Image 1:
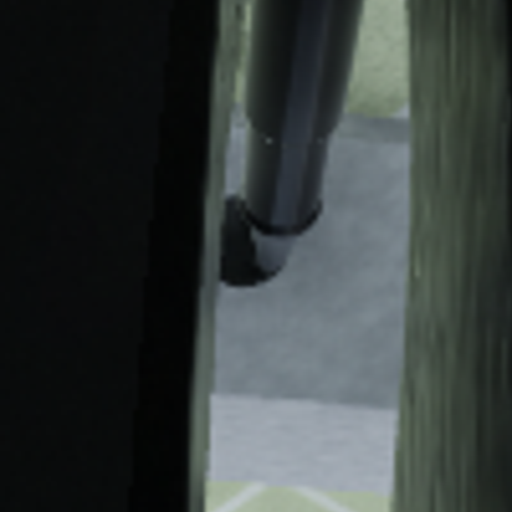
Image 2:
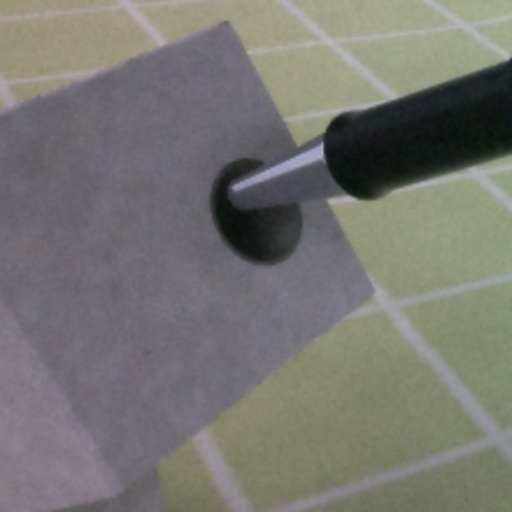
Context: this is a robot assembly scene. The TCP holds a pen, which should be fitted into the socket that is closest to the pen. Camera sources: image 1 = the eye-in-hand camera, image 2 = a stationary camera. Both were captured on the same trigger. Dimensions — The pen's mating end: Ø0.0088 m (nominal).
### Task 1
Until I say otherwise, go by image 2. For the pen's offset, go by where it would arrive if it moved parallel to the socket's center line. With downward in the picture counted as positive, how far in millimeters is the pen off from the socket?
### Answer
-2.2 mm

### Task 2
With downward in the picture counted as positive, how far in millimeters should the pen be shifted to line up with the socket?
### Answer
+2.2 mm

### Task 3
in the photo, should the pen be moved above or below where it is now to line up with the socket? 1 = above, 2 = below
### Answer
2

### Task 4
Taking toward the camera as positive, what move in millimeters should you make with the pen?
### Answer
-4.0 mm

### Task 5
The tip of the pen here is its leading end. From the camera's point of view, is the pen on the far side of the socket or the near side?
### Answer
The near side
